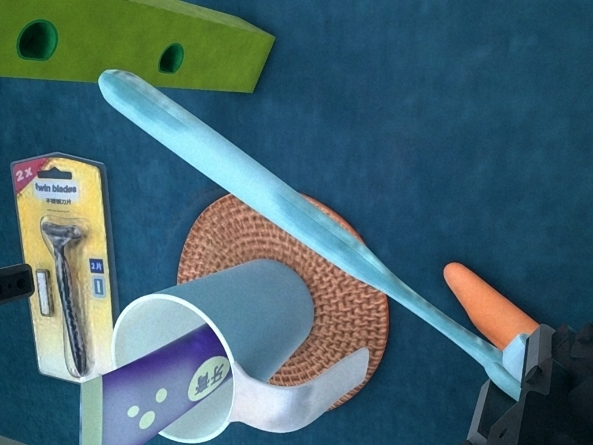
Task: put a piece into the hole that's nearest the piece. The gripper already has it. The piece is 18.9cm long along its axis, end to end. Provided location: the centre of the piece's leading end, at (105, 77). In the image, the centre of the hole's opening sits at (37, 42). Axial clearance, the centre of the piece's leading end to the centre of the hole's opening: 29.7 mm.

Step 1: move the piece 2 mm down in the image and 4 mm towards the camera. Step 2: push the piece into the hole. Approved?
No. Tilt the piece's tail end 3.1° up in the image and 9.8° towards the camera, pivoting on its leading end. Then make that move, and push it straight in.
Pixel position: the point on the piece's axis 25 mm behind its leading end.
(159, 116)
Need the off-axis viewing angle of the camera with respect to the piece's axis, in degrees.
59.9
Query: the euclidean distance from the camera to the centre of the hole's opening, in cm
23.9 cm
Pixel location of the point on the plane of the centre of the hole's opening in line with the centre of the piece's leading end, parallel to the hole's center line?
(49, 41)
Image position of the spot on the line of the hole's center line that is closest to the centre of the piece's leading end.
(94, 79)
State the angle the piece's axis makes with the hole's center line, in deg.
10.3
